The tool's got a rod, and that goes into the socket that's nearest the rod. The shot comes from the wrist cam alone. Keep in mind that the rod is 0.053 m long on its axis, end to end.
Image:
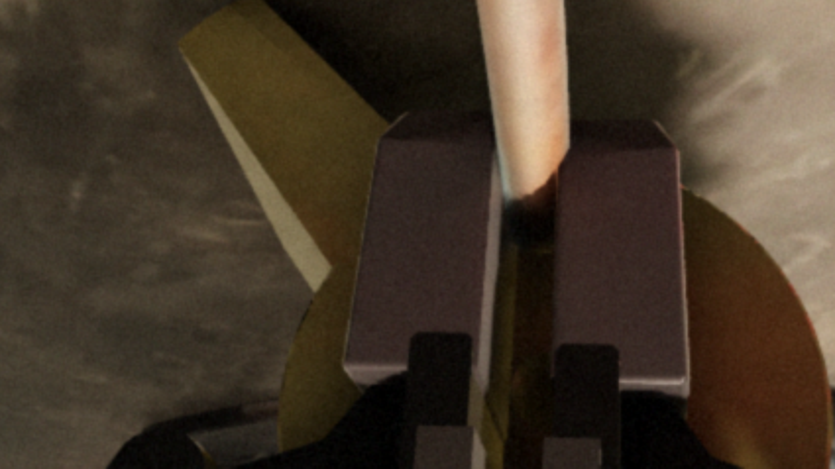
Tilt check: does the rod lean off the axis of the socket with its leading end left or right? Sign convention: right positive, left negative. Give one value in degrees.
0

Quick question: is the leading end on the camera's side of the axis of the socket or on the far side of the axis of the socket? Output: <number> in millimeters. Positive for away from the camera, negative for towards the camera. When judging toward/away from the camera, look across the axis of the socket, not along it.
7.7

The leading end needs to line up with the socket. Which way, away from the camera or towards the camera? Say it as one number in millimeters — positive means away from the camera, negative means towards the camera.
-7.7

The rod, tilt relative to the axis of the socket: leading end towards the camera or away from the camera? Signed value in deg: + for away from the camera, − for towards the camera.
-1
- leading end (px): x=540, y=238
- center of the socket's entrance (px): x=550, y=391
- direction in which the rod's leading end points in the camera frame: [0.06, 0.55, 0.83]
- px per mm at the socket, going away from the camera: 11.3
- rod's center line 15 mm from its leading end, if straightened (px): x=529, y=139
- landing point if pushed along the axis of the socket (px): x=548, y=306
